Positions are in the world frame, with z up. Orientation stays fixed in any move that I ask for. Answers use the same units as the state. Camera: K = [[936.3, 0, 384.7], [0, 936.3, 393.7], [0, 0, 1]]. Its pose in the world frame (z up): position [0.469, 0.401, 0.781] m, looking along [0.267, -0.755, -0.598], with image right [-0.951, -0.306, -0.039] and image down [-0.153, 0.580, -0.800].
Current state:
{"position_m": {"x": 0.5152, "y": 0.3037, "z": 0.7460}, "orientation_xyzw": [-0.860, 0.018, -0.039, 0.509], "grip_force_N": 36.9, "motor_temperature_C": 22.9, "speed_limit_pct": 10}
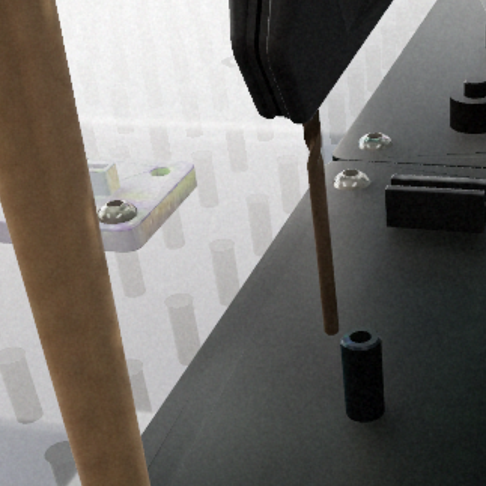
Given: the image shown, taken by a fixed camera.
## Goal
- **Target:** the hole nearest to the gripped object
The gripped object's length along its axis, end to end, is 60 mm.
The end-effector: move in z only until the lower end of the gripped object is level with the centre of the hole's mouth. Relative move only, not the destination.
{"x": 0.0000, "y": 0.0000, "z": -0.0025}
